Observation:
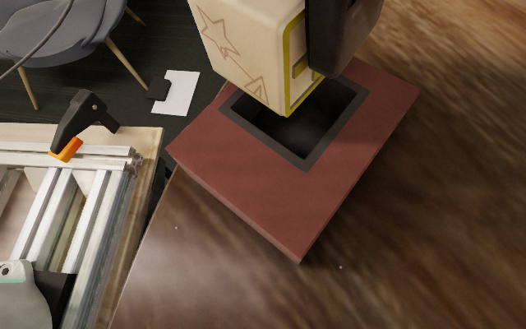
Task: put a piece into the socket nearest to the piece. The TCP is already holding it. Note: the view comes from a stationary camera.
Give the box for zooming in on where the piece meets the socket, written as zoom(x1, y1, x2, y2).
zoom(150, 0, 460, 310)
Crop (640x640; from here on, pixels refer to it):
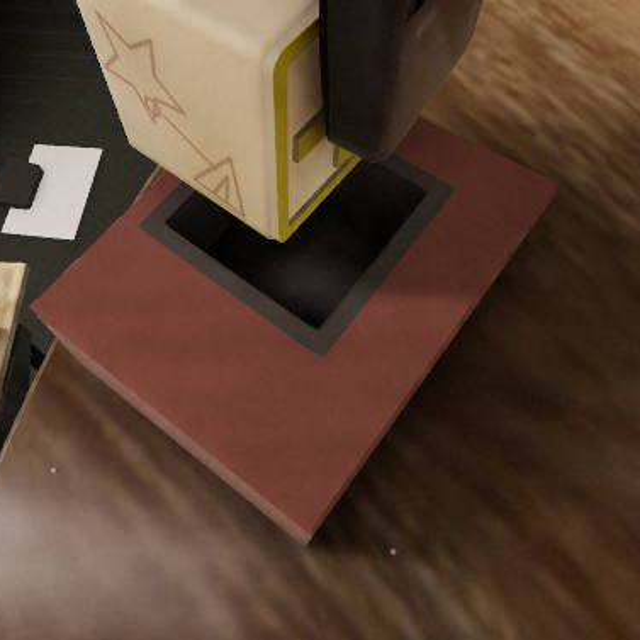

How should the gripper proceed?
Shift the piece 5.2 mm to the right and 6.8 mm toward the viewer. Then push it straight in.

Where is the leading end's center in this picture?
(261, 132)

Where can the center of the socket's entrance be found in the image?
(294, 207)

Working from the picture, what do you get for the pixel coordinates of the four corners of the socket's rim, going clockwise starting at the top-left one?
(276, 107), (431, 188), (317, 330), (160, 226)

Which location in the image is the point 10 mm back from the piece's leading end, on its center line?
(259, 76)

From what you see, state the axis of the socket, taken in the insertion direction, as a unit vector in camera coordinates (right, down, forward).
[0.08, 0.40, 0.91]

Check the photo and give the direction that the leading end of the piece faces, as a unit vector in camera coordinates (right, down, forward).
[0.08, 0.42, 0.91]

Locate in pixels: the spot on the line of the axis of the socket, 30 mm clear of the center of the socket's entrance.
(300, 44)

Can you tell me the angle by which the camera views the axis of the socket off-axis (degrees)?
37°

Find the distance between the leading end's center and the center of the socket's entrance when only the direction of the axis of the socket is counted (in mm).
10.0 mm

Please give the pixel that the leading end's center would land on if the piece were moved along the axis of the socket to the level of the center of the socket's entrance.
(263, 175)

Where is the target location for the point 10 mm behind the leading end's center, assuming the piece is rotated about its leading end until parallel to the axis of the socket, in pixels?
(258, 77)
